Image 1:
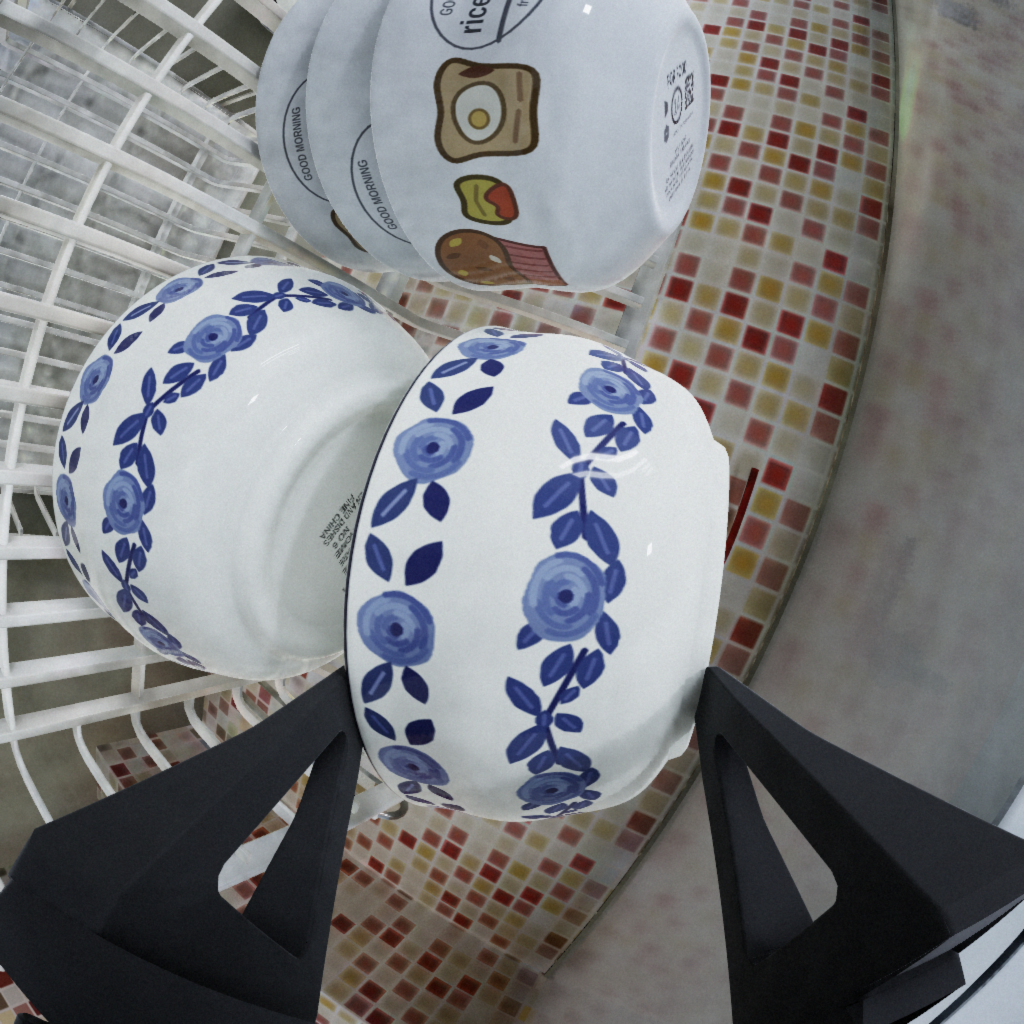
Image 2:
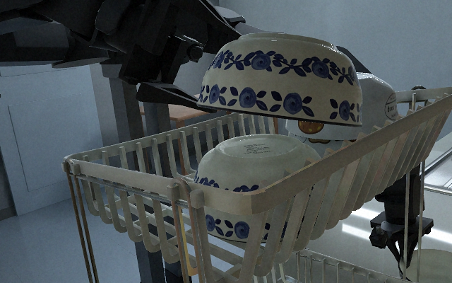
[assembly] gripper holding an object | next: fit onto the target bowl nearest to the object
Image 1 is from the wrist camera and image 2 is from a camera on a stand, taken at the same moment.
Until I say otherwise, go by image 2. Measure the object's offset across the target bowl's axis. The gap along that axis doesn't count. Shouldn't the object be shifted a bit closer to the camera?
No

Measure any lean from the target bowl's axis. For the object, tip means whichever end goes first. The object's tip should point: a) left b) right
b

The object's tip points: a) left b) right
a

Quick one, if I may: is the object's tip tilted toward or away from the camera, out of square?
Toward

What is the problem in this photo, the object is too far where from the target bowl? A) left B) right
B
